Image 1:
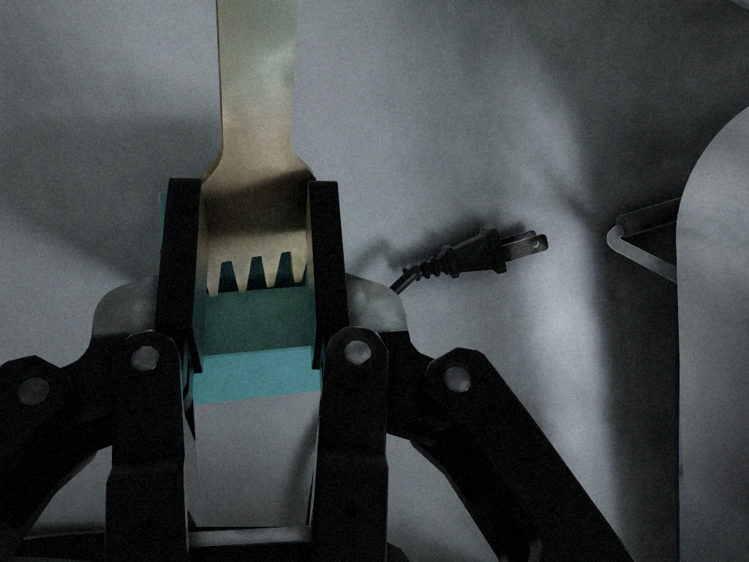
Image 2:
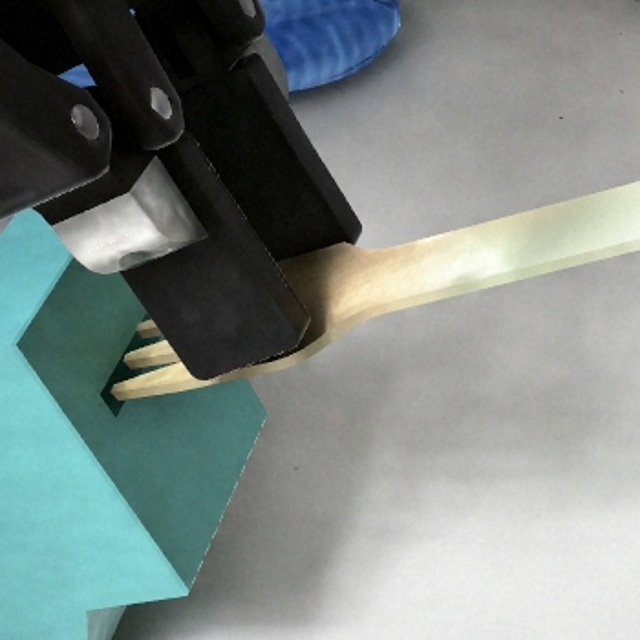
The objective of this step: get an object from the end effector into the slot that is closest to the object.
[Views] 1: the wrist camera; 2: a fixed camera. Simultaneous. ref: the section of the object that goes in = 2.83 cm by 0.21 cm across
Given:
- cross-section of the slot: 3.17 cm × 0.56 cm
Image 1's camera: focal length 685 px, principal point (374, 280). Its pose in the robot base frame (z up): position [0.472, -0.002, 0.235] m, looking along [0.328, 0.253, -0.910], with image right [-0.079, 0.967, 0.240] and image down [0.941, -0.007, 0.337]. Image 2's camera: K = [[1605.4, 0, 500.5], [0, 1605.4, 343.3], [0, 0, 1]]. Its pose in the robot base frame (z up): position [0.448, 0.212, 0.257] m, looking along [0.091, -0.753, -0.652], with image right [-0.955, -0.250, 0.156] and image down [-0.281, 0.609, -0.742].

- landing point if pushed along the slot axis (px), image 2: (132, 346)
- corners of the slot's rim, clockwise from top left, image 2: (163, 283), (177, 306), (115, 418), (99, 394)
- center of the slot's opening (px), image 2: (140, 348)
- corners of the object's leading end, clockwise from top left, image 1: (208, 291), (299, 275), (301, 281), (209, 297)

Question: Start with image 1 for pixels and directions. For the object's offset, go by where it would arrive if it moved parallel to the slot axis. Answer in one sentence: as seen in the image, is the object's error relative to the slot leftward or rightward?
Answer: Its error is rightward.

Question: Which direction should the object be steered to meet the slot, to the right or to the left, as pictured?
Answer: It should be steered to the left.

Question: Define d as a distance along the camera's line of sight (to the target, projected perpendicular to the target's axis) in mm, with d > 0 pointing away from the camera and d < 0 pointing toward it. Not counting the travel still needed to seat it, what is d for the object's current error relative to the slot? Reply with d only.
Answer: -2

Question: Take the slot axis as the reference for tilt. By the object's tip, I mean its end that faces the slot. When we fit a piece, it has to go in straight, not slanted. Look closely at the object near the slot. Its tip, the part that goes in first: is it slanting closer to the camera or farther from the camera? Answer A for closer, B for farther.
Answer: B
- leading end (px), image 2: (133, 346)

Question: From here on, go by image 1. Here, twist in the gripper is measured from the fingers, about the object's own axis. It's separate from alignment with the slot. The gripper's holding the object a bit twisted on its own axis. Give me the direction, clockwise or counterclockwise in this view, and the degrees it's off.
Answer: Counterclockwise, 12.5°

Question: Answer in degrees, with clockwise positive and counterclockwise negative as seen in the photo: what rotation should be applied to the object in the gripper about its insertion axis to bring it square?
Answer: +12.5°
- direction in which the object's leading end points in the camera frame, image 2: [-0.90, 0.21, 0.39]
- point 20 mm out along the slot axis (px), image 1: (249, 231)
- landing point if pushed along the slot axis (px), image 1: (255, 286)
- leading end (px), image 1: (255, 286)

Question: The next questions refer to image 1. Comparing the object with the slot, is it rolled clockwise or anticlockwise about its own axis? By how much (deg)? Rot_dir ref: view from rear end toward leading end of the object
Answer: 6.6 degrees anticlockwise

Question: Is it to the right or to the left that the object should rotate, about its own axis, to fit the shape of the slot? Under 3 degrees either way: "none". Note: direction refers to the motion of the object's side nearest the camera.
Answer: left
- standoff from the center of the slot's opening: 0 mm
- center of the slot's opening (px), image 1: (249, 282)
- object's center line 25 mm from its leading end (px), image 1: (255, 224)

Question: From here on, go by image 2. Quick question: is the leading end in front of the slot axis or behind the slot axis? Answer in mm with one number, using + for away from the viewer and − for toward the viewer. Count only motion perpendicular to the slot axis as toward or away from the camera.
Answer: -2

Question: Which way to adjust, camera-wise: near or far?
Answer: Far.
